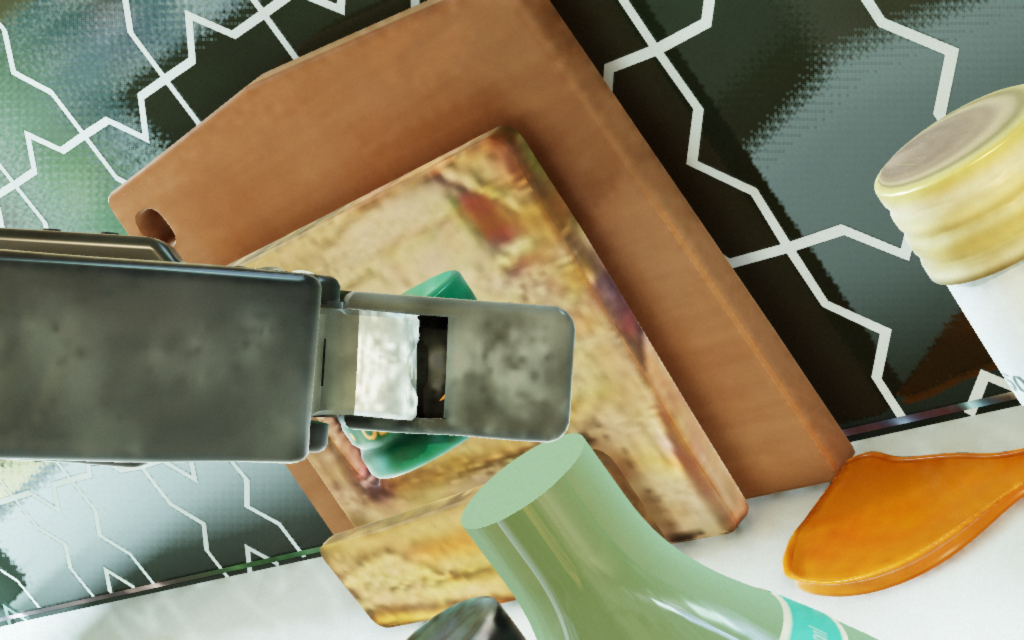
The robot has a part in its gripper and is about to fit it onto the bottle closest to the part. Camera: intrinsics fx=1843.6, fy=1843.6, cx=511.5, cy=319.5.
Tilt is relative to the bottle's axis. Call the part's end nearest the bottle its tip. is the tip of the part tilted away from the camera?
no

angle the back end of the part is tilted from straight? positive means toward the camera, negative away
-4.7°

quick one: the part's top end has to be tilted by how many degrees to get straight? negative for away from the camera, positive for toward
+4.7°

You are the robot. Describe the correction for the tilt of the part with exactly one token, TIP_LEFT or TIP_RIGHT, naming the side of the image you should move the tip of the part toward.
TIP_RIGHT

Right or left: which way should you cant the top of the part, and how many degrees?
Left, 3.2 degrees

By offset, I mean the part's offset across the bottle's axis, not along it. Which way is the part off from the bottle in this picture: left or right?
left

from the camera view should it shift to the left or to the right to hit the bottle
to the right

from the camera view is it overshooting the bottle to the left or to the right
to the left

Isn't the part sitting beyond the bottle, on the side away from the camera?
Yes
